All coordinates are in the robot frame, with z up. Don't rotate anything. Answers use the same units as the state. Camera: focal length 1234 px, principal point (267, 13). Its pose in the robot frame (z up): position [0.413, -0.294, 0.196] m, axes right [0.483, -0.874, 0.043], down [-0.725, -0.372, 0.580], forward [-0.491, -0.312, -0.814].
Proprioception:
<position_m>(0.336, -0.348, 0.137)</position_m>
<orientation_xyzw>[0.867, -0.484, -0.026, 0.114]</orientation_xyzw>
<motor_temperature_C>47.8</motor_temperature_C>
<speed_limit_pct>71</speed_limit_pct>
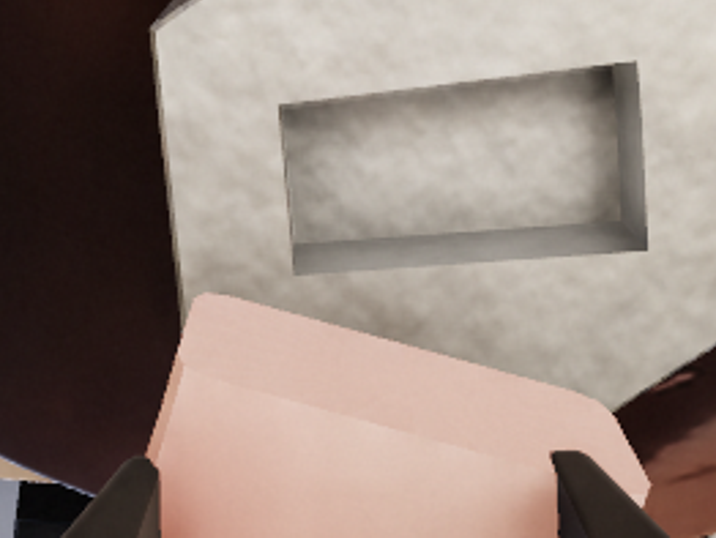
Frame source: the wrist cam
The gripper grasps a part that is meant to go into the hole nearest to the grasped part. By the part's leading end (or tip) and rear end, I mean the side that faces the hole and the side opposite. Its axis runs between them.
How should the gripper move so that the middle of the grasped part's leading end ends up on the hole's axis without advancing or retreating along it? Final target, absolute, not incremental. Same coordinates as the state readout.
(0.357, -0.350, 0.129)
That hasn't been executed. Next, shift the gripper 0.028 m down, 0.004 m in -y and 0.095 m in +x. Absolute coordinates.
(0.431, -0.352, 0.109)
